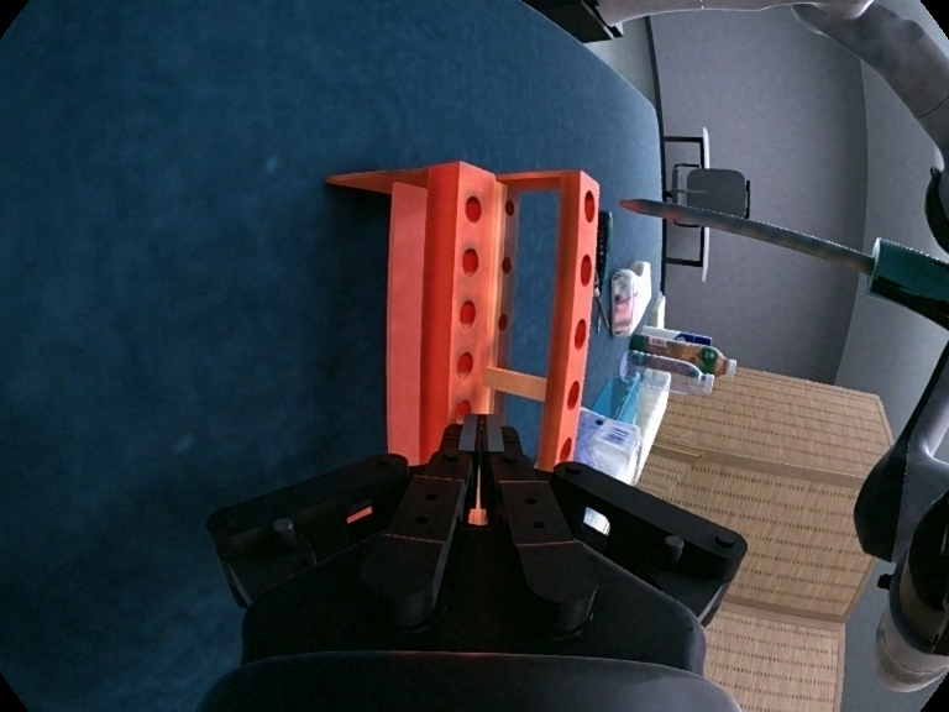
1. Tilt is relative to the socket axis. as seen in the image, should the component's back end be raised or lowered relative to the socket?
it should be raised.
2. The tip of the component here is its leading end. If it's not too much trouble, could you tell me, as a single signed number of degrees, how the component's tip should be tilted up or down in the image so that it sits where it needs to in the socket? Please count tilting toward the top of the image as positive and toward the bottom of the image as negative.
-6°
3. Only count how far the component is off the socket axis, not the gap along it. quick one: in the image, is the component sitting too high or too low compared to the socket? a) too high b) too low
a
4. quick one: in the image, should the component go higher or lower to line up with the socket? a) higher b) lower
b
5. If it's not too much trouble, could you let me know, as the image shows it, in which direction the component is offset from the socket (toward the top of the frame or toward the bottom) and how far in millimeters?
Toward the top of the frame, 1.7 mm
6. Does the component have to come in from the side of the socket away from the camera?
Yes
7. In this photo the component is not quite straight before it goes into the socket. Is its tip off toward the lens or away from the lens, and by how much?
Away from the lens, 14°
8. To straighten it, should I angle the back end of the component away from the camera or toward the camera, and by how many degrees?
Away from the camera, 14 degrees
